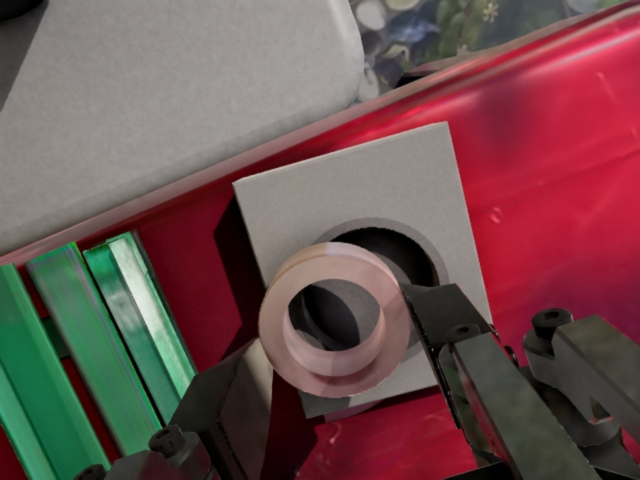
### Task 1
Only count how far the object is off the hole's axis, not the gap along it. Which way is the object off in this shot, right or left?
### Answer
It's off to the left.
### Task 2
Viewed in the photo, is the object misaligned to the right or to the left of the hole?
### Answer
Left
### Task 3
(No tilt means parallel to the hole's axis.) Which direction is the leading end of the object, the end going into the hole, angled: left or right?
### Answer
right
